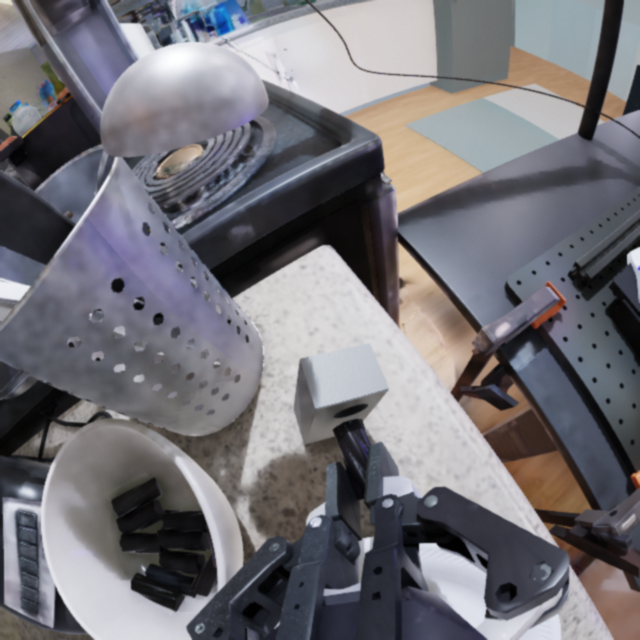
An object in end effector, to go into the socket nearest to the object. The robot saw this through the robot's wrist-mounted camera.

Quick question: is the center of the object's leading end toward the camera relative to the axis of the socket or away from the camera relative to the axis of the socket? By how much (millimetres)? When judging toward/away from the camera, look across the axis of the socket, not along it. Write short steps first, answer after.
Leading end at (347, 423), socket at (350, 411)
Gap along the axis ≈ 4.3 mm
Pushed straight in, it lands at (344, 415)
Its miss has a component of 2.2 px away from the camera
Scale that way ≈ 0.44 px/mm
Offset = 2.2 / 0.44 = 5.0 mm
Answer: 5.0 mm away
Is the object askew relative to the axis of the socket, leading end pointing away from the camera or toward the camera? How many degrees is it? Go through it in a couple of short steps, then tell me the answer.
If it were straight, the object would be seen about 78° from end-on
It's seen about 78° from end-on
Its back end leans 78 - 78 = 0°
Answer: 0°
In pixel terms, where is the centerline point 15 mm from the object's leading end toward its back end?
(356, 450)
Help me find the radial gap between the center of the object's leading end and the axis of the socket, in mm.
6.4
